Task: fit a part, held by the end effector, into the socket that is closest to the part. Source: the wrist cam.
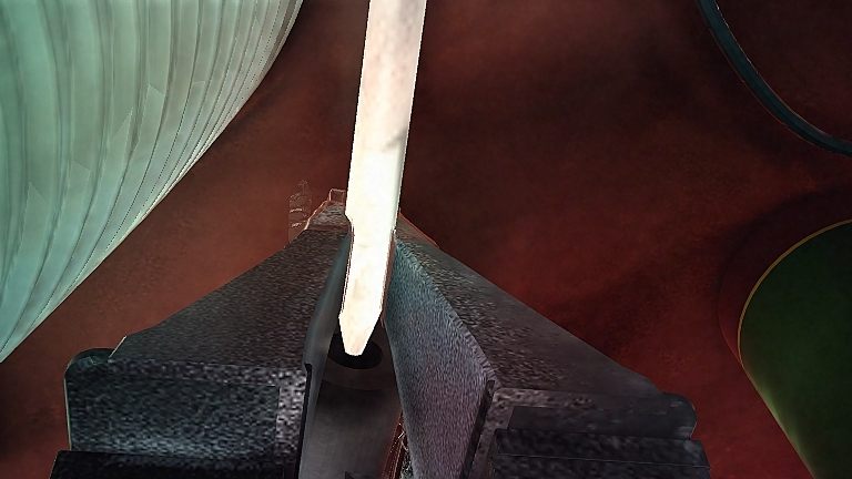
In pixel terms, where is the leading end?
(353, 351)

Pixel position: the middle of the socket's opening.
(353, 350)

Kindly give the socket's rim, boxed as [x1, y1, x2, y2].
[322, 332, 383, 369]

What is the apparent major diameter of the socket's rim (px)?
61

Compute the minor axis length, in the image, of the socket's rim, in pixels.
34

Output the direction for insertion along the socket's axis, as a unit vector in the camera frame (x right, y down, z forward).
[-0.24, 0.86, 0.44]

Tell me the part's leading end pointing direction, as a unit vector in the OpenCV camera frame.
[-0.14, 0.93, 0.34]

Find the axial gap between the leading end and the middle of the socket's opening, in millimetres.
3.3

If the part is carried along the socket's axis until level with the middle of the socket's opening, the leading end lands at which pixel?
(350, 364)

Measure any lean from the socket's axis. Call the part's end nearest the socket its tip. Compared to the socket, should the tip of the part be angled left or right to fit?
Left.

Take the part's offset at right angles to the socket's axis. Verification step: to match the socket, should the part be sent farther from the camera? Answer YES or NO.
YES

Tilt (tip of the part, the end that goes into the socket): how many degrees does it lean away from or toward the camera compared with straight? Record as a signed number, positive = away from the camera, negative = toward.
-6.5°

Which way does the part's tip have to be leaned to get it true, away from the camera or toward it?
Away

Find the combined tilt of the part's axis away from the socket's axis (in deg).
9.2
